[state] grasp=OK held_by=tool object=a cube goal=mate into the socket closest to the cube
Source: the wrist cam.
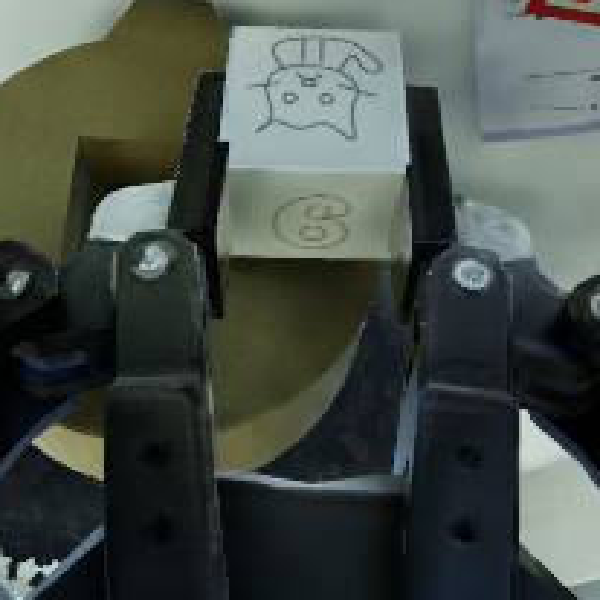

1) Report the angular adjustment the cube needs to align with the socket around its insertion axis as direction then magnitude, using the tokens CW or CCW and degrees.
CCW 2
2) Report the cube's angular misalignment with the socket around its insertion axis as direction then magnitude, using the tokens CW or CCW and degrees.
CW 2
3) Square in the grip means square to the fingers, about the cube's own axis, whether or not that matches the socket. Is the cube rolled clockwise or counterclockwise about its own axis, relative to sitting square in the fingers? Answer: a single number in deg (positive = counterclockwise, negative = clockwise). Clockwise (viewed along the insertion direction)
1
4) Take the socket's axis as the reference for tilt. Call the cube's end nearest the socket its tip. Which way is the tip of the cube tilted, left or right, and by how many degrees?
Right, 4 degrees
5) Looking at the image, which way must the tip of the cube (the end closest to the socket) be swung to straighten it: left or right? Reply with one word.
left
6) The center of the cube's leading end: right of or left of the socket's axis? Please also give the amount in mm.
right, 31.8 mm
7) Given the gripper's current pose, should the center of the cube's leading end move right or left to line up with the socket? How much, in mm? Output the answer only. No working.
left, 31.8 mm
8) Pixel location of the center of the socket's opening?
[148, 208]
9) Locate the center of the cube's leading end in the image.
[310, 190]
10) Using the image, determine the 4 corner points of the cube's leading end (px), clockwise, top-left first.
[236, 124], [384, 129], [391, 261], [226, 257]
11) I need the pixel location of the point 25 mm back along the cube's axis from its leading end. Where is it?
[313, 111]
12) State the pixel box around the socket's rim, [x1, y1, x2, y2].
[56, 136, 233, 287]
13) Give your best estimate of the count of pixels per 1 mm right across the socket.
4.9
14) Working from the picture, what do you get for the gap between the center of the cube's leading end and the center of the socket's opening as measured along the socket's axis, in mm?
12.4 mm
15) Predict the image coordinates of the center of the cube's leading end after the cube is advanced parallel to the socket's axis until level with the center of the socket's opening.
[304, 222]
